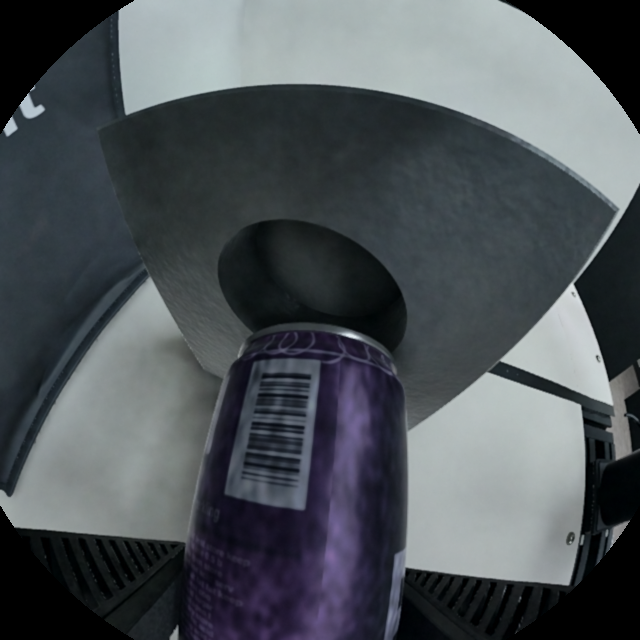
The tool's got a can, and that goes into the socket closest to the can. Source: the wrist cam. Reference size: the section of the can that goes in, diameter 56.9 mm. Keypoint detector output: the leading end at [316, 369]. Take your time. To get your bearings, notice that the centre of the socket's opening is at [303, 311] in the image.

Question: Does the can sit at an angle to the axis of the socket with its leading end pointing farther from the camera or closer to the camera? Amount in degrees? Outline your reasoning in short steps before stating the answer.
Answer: If it were straight, the can would be seen about 64° from end-on
It's seen about 61° from end-on
Its tail end leans 64 - 61 = 3° closer to the camera, so its leading end points farther from the camera
=> Farther, 3°

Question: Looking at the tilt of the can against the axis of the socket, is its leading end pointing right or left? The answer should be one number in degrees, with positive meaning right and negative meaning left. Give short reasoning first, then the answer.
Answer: Leading end at [316, 369]
50 mm back along its center line: [299, 524]
If it were straight, that would be at [258, 513]
The difference has a component of 39.6 px right
At about 3.63 px/mm, that's 39.6 / 3.63 = 10.9 mm
Its tail end leans asin(10.9 / 50) = 13° that way, so its leading end points left
=> -13

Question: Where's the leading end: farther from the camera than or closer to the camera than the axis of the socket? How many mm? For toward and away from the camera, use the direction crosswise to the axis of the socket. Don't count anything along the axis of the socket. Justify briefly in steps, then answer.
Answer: Leading end at [316, 369], socket at [303, 311]
Gap along the axis ≈ 7.3 mm
Pushed straight in, it lands at [323, 352]
Its miss has a component of 29.7 px farther from the camera
Scale that way ≈ 1.71 px/mm
Offset = 29.7 / 1.71 = 17.4 mm
=> Farther, 17.4 mm
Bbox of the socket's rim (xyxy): [217, 219, 407, 367]
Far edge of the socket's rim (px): [289, 355]
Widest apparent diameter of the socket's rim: 201 px
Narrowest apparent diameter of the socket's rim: 131 px
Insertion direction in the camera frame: [0.32, -0.73, 0.60]
